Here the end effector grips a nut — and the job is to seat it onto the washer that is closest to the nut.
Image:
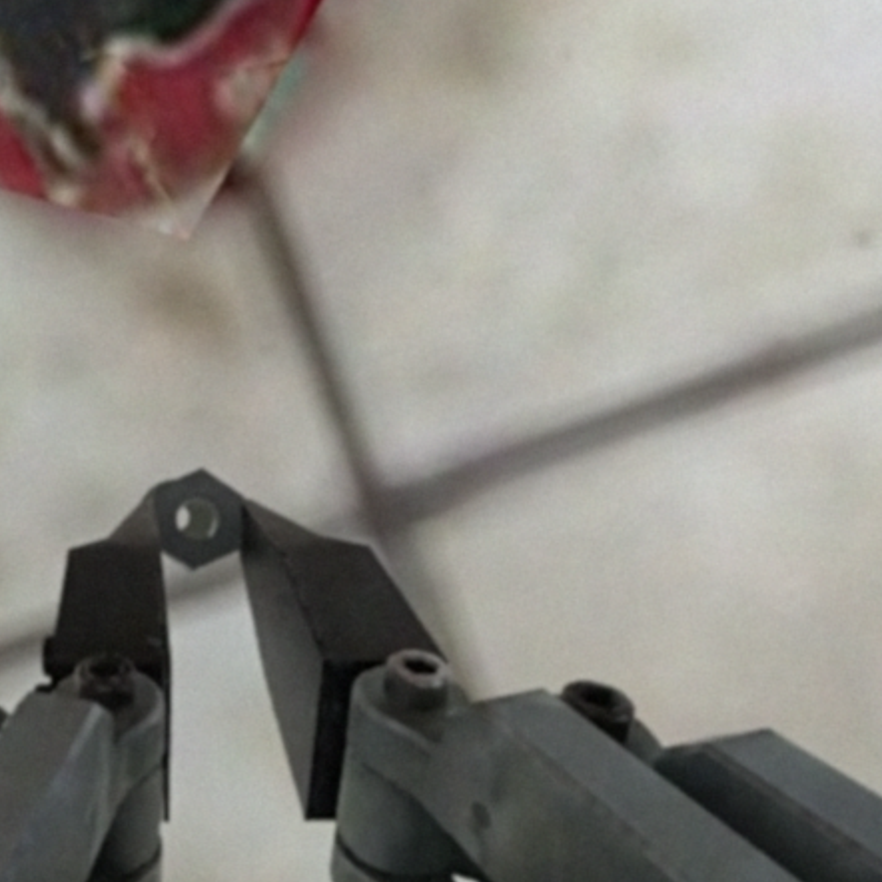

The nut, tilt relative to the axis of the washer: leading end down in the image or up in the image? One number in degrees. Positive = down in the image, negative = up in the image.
5
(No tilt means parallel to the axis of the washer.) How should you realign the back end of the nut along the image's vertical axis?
Tilt it down
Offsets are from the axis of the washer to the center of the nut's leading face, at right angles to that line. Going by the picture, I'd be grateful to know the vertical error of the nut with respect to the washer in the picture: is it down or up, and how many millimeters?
Down, 2.1 mm
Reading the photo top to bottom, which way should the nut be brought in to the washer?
Toward the top
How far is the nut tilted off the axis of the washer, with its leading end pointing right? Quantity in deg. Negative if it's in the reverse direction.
-4
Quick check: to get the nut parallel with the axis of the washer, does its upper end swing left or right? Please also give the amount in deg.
Left, 4°
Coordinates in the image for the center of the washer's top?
(175, 517)
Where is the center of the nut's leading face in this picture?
(194, 523)
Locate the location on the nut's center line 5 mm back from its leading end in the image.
(196, 520)
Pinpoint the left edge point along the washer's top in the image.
(137, 517)
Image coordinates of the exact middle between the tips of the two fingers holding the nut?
(194, 512)
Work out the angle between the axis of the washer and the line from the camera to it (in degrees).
2°
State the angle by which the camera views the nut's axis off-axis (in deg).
8°
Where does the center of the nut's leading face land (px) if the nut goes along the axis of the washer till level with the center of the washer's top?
(192, 527)
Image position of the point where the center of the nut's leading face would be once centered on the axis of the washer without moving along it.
(173, 511)
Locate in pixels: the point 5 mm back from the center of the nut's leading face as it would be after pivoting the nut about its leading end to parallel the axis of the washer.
(194, 523)
